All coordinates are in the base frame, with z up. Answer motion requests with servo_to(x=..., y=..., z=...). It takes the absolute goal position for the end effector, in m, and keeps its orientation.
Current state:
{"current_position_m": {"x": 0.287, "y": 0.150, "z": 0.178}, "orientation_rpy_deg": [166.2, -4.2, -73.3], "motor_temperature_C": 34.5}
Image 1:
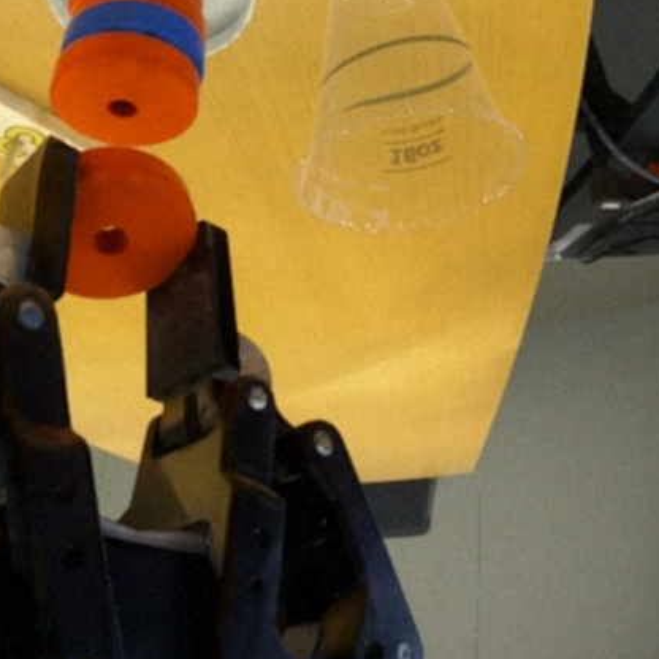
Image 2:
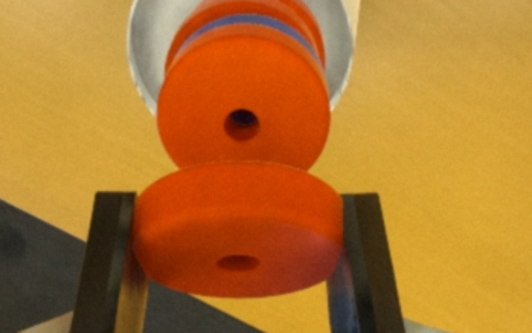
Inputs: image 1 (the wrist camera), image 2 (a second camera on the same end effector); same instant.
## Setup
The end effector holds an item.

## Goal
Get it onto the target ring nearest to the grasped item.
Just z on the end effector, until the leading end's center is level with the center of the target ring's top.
servo_to(x=0.287, y=0.150, z=0.148)
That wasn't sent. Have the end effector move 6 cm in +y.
servo_to(x=0.287, y=0.210, z=0.178)
